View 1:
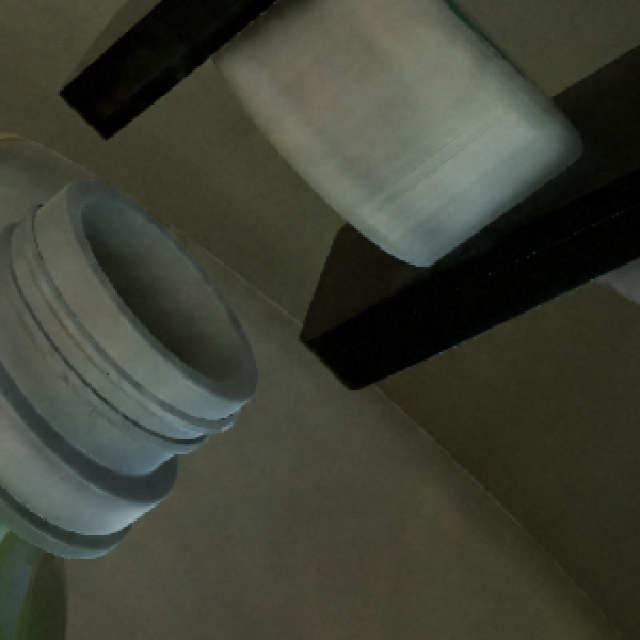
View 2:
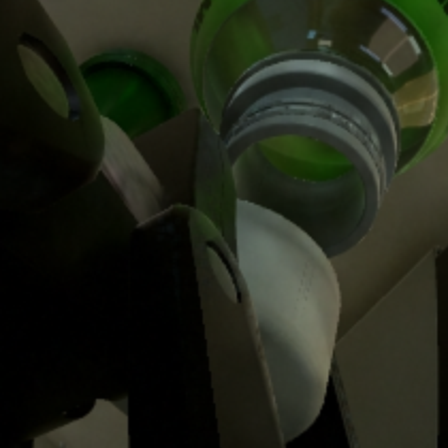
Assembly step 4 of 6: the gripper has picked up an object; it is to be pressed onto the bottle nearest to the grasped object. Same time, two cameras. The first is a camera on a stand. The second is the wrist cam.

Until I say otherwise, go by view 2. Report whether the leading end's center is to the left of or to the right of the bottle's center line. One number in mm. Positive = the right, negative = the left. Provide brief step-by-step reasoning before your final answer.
Leading end at (229, 285), bottle at (295, 197)
Gap along the axis ≈ 17.8 mm
Pushed straight on, it lands at (256, 210)
Its miss has a component of 33.8 px to the left
Scale that way ≈ 6.54 px/mm
Offset = 33.8 / 6.54 = 5.2 mm
So: -5.2

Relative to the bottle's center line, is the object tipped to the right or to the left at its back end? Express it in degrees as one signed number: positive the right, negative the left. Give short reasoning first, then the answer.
Leading end at (229, 285)
10 mm back along its center line: (210, 339)
If it were straight, that would be at (210, 339)
The difference has a component of 0.4 px to the left
At about 8.22 px/mm, that's 0.4 / 8.22 = 0.0 mm
Its back end leans asin(0.0 / 10) = 0° that way
So: 0

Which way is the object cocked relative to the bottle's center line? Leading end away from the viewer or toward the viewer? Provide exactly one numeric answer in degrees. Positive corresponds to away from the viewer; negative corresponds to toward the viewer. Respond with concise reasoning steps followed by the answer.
If it were straight, the object would be seen about 44° from end-on
It's seen about 45° from end-on
Its back end leans 45 - 44 = 1° away from the viewer, so its leading end points toward the viewer
So: -1

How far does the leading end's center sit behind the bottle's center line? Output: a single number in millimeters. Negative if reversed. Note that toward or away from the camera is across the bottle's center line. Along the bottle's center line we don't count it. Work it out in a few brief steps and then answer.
View 2: leading end at (229, 285), bottle at (295, 197)
View 1: leading end at (311, 141), bottle at (163, 283)
Let g be the gap along the axis, d the offset away from view 2's camera, and s the offset to the right in view 2
s ≈ -5.2 mm
In view 2 it looks 13.5 mm out along the axis: 0.57 g + 0.82 d + 0.04 s = 13.5
In view 1 it looks 19.0 mm out along the axis: 0.94 g + 0.15 d - 0.31 s = 19.0
Solving: g = 17.8 mm, d = 4.3 mm
So: 4.3
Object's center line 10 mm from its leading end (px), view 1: (397, 71)
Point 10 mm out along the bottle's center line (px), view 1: (244, 219)
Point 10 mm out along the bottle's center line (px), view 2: (284, 237)
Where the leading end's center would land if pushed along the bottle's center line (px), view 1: (169, 255)

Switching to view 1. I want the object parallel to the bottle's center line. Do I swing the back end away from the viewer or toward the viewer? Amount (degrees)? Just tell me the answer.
0°
